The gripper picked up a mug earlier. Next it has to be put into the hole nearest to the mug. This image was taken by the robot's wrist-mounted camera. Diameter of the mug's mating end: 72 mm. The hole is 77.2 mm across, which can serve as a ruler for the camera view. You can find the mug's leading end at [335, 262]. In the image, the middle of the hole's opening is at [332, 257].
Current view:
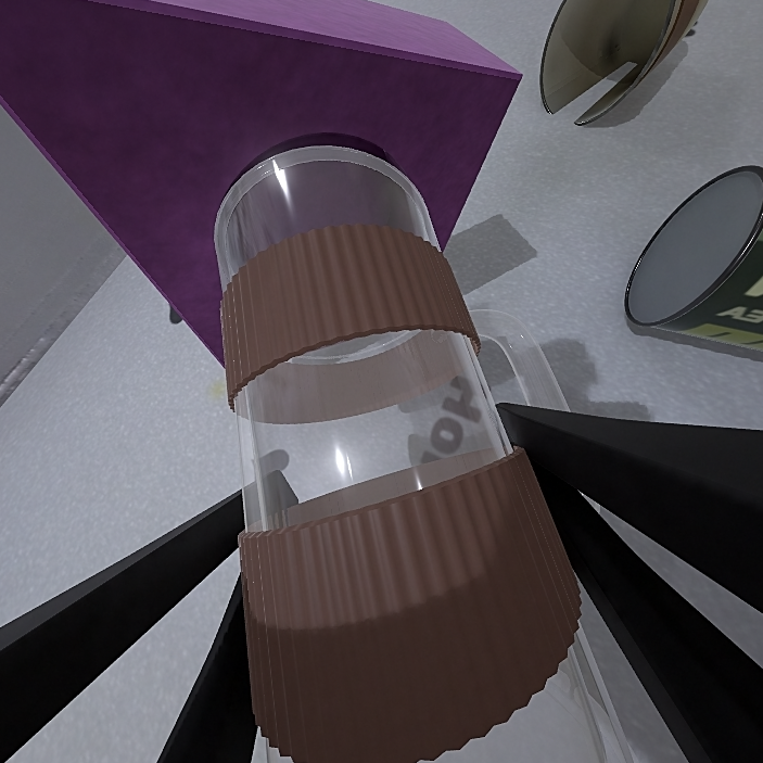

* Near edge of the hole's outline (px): [274, 145]
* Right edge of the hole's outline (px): [418, 212]
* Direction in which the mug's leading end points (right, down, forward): [-0.26, -0.90, 0.34]
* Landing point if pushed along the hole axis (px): [327, 247]

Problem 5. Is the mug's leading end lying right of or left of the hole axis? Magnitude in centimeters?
0.00 cm

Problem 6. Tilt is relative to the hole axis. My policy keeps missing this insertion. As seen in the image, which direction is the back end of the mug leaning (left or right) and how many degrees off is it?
Left, 11 degrees

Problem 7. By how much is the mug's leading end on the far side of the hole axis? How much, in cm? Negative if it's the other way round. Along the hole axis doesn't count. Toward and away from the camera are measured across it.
-0.52

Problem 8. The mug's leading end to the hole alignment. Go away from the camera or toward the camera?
Away
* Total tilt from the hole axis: 11°
